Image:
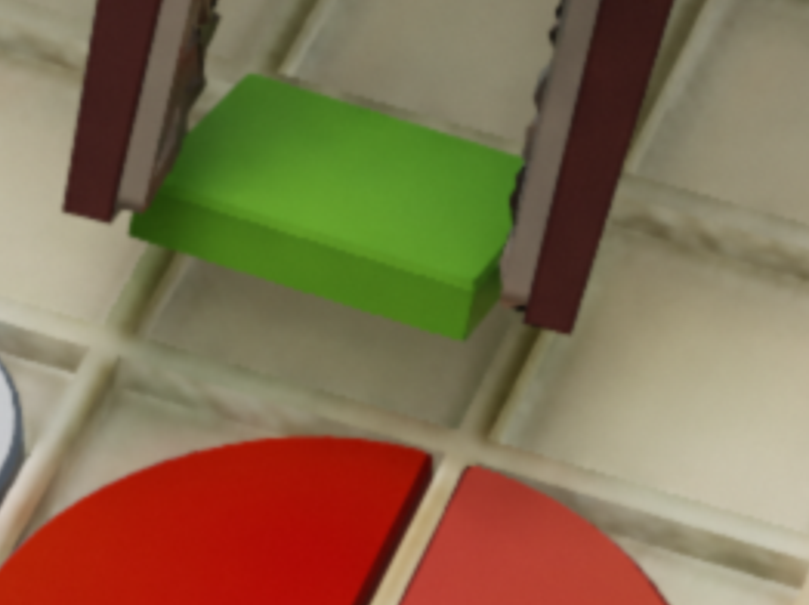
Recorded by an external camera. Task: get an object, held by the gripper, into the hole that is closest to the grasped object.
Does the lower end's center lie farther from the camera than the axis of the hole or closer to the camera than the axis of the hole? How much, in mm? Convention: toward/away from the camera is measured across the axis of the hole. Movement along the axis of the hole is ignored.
5.4 mm closer
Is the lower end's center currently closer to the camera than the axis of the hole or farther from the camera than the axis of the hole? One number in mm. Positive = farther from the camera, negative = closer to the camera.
-5.4
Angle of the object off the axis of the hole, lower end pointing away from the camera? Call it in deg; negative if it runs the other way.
-24
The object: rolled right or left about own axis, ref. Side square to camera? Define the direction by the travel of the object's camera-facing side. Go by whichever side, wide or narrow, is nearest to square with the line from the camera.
Left
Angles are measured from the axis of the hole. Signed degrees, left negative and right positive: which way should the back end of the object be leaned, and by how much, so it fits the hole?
-12°
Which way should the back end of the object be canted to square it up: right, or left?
It should be canted left.
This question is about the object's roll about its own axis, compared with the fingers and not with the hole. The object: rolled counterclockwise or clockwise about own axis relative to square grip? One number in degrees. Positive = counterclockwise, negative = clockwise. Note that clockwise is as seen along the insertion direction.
-10
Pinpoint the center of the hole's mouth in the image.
(359, 258)
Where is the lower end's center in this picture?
(346, 230)
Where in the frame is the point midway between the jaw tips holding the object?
(332, 236)
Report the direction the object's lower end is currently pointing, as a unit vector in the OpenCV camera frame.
[-0.22, 0.89, 0.40]
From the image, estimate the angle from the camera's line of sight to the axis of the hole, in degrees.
43
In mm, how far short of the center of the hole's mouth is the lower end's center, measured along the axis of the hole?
8.9 mm
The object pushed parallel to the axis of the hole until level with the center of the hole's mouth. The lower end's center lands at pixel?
(346, 311)
